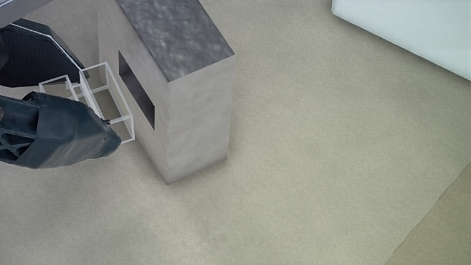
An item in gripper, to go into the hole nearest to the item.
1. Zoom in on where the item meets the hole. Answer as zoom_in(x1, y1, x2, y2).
zoom_in(50, 50, 190, 190)
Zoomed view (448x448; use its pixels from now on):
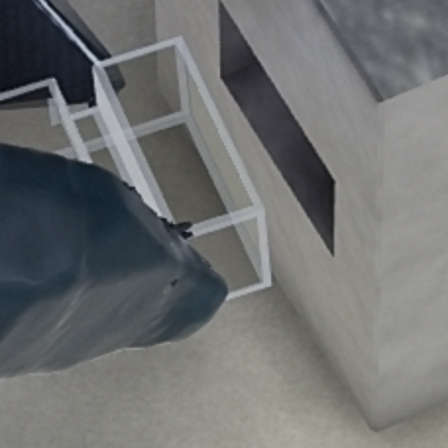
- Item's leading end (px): [226, 160]
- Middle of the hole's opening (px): [276, 127]
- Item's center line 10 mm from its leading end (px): [148, 185]
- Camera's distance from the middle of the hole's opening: 64.7 cm
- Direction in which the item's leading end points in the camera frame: [0.92, -0.31, 0.23]
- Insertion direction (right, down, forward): [0.87, -0.38, 0.31]
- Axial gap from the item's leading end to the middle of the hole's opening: 6.3 mm
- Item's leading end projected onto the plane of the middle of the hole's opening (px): [273, 140]
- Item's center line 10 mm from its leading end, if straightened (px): [152, 191]
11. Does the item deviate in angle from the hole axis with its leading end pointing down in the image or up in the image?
Down
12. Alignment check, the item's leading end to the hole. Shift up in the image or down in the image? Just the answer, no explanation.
Up
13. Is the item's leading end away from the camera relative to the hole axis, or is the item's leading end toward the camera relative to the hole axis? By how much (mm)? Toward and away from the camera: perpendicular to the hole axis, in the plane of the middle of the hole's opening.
Away, 3.7 mm
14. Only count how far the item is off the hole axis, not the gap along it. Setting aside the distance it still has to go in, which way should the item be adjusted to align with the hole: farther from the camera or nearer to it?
Nearer
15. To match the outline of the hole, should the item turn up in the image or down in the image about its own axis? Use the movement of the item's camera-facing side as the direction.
Down
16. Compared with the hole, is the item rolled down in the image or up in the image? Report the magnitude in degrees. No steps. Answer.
Up, 4°
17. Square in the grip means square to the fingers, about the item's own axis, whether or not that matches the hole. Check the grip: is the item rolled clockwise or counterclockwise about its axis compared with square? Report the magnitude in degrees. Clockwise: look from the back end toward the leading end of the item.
Counterclockwise, 3°
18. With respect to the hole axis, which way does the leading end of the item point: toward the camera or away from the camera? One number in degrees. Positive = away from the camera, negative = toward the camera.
-5
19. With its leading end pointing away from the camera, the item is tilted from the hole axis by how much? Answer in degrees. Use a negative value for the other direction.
-5
